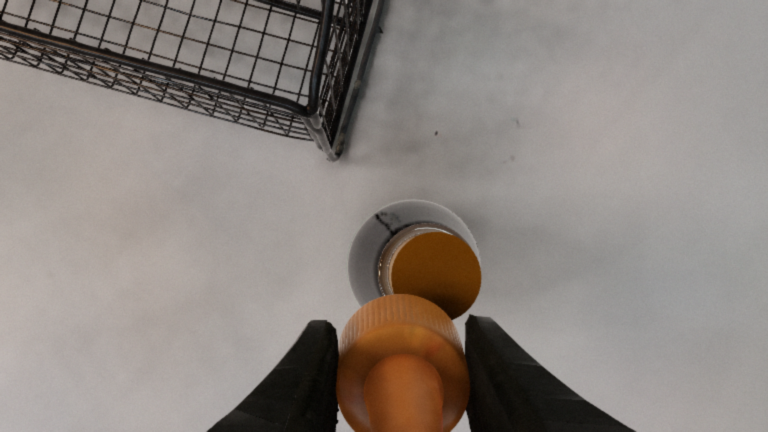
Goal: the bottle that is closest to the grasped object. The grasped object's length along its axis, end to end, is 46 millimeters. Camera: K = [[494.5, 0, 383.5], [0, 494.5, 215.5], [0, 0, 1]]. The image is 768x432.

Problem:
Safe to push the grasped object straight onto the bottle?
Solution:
Not yet. Tilt the grasped object's tail end 11° toward the top of the picture, pivoting on its leading end. Move the grasped object 10.8 mm to the right and 18.5 mm toward the top of the picture. Then guide it straight on.

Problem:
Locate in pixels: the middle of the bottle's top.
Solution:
(436, 277)

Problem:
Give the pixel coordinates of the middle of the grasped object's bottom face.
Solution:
(399, 352)

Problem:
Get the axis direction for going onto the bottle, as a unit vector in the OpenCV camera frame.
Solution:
[-0.03, 0.06, 1.00]

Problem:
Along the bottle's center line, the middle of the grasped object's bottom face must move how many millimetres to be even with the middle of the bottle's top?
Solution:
Can't tell exactly when looking along the axis: roughly 7 to 22 mm. A look from the side would help.

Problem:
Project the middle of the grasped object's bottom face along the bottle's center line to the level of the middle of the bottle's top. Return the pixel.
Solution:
(397, 345)
